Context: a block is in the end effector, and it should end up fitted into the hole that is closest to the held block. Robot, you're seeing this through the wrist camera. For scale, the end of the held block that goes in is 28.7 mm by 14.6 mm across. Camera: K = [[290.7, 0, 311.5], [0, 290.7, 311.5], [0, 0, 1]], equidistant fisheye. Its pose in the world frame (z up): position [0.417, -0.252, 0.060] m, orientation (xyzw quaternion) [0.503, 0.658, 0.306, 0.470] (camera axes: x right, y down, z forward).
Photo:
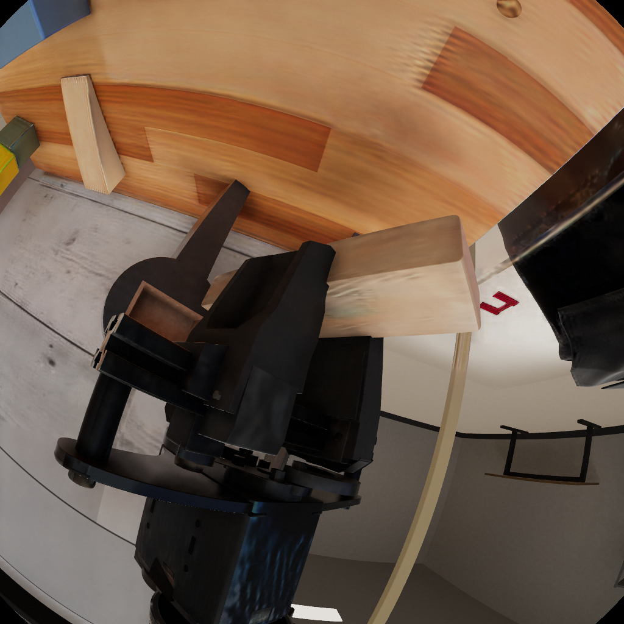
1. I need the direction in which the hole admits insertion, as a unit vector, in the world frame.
[0.73, -0.68, 0.00]
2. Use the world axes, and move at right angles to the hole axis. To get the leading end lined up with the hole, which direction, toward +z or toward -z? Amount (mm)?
13.3 mm +z
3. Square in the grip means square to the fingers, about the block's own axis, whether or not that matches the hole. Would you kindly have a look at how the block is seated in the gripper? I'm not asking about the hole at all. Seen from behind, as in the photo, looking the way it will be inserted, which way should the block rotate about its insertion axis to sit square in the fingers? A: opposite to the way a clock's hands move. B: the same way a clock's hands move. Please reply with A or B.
A
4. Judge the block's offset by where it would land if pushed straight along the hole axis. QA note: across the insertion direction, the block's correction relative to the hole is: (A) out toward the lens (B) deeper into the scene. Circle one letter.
A
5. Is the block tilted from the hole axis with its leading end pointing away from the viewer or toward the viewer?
Toward
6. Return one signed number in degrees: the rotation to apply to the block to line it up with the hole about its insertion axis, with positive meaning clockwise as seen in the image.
-2.3
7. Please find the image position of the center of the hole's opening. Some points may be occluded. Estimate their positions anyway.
[165, 320]
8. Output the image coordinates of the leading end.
[232, 310]
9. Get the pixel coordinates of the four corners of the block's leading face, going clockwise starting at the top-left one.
[214, 276], [261, 313], [250, 341], [199, 306]
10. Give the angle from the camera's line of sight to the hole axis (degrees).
14.9
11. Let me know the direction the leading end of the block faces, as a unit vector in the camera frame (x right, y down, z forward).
[-0.79, 0.09, 0.61]
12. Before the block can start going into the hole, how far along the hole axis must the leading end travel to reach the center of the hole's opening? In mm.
Can't tell exactly when looking along the axis: probably 22 to 36 mm. A look from the side would help.
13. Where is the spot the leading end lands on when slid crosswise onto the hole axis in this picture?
[181, 317]
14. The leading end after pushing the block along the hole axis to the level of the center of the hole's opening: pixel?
[209, 313]
